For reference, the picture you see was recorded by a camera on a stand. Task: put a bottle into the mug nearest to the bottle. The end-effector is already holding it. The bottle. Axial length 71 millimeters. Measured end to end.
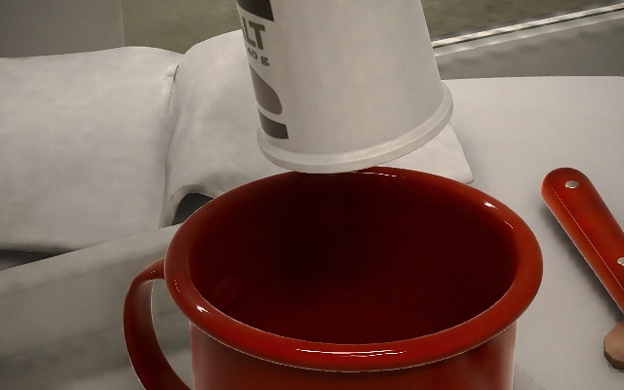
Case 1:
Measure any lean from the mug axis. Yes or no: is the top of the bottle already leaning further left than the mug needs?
yes
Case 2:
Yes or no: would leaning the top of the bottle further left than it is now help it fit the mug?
no
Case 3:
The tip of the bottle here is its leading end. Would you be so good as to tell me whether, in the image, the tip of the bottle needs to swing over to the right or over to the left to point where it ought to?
It needs to swing 10.3° over to the left.
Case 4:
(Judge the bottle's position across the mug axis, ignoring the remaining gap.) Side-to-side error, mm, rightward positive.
1 mm
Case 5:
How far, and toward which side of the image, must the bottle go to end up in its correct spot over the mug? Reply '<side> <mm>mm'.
left 1mm
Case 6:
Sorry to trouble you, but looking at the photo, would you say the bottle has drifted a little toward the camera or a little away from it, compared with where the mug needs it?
toward
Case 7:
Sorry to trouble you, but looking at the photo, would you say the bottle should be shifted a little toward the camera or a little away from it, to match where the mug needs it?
away
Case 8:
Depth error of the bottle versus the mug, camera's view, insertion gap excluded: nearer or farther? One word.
nearer
